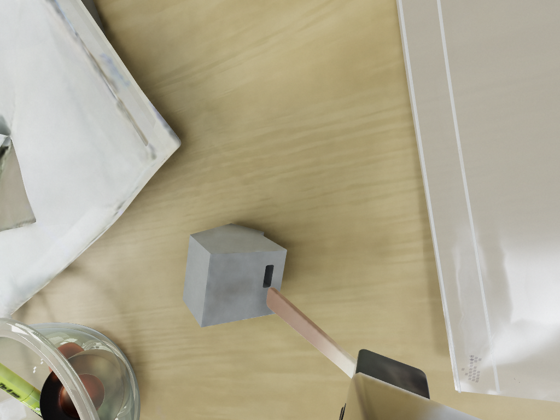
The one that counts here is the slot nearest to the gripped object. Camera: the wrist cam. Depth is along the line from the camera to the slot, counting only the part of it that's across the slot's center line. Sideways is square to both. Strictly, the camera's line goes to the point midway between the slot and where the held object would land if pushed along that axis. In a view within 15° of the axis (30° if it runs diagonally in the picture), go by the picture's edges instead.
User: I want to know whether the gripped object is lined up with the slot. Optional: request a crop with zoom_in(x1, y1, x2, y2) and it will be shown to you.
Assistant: zoom_in(190, 240, 300, 350)
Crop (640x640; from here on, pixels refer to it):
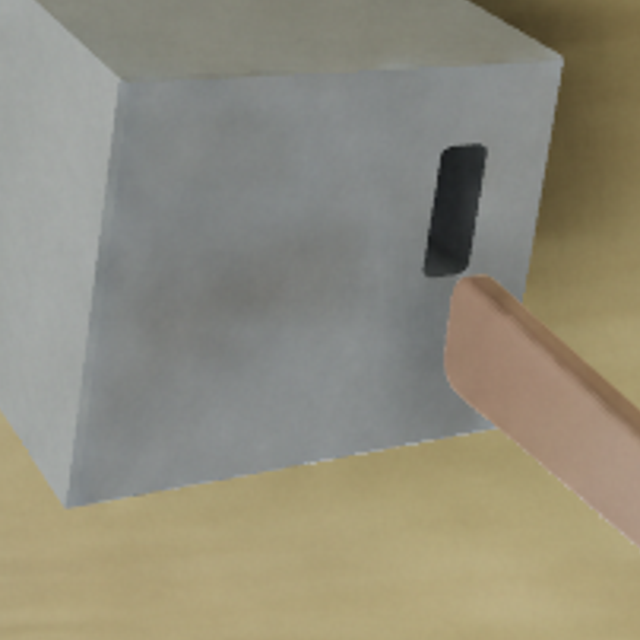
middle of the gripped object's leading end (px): (457, 321)
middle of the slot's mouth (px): (455, 211)
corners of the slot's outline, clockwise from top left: (442, 146), (488, 143), (467, 273), (421, 279)
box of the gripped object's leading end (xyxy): [439, 268, 476, 373]
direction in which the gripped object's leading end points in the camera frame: [-0.54, -0.23, 0.81]
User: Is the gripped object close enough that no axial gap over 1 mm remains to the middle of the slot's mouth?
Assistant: no
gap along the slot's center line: 15 mm
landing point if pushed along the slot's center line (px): (382, 256)
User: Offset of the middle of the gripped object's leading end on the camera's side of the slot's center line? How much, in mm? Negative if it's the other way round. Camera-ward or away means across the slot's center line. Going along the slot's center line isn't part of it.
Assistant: 4
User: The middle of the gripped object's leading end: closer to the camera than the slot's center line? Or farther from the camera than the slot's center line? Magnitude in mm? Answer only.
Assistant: 4 mm closer
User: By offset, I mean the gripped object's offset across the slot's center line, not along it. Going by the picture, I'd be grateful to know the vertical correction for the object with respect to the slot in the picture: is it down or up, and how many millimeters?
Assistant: Up, 8 mm
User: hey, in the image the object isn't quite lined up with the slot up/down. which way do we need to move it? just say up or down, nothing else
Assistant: up
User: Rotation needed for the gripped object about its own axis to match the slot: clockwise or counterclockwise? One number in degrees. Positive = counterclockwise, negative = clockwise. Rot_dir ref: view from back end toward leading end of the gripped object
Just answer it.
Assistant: -2
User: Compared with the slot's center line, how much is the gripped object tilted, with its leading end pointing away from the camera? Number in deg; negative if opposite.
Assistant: 0
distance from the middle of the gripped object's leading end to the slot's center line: 9 mm
